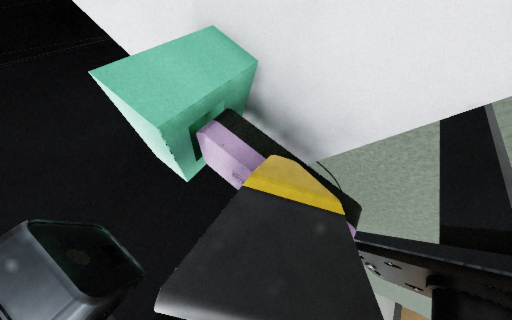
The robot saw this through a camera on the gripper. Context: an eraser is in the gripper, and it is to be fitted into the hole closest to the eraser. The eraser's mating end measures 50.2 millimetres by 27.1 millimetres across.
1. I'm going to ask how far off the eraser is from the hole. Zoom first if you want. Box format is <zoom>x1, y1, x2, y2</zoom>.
<zoom>150, 60, 280, 190</zoom>
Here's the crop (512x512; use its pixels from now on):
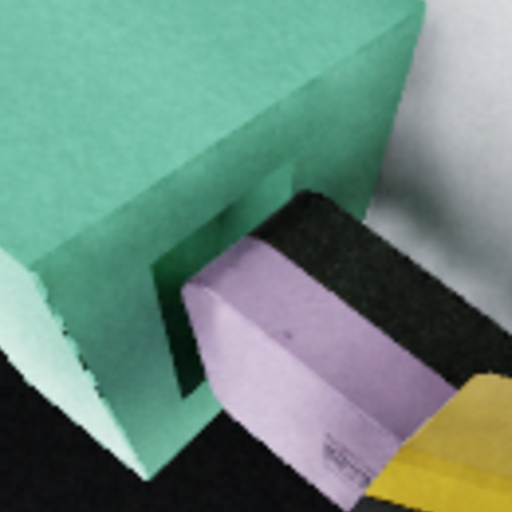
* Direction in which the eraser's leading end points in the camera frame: [-0.78, -0.61, 0.14]
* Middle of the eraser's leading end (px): (245,298)
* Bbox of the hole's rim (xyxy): [149, 155, 295, 401]
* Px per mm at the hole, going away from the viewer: 1.9
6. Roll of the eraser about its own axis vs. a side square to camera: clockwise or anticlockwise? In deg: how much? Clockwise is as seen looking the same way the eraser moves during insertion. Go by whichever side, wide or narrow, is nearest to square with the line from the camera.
Clockwise, 24 degrees
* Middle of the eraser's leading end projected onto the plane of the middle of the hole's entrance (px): (235,290)
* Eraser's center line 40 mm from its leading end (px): (403,424)
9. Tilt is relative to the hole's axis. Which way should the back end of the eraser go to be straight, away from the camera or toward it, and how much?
Away from the camera, 6 degrees.
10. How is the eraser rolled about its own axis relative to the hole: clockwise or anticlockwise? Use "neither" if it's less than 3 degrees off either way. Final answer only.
neither
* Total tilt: 6 degrees
